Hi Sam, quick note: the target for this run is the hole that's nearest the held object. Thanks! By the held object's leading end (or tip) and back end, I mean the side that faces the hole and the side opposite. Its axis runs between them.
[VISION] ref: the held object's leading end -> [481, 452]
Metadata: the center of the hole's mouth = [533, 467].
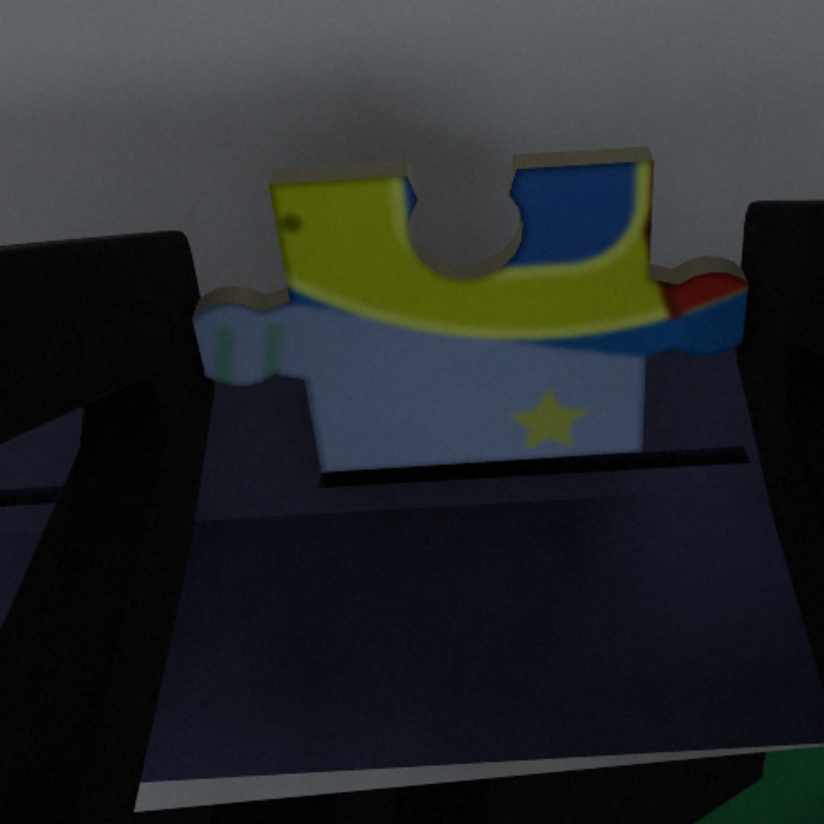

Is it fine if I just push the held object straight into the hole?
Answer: Not yet. Swing the held object's back end 6.7° away from the camera, pivoting on its leading end. Move the held object 5 mm right and 19 mm away from the camera. Then slide it straight in.
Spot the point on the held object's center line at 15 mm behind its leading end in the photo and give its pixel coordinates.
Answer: [471, 313]
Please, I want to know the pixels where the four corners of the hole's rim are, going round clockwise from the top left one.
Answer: [321, 471], [743, 446], [750, 462], [317, 488]
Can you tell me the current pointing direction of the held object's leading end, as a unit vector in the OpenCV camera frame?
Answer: [0.05, 0.82, 0.57]
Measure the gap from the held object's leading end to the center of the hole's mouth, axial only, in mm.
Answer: 15
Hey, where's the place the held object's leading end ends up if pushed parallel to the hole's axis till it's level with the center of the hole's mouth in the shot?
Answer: [490, 579]
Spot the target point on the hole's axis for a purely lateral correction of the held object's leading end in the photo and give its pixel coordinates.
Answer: [528, 351]
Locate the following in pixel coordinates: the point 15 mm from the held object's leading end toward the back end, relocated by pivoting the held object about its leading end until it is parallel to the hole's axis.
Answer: [470, 303]
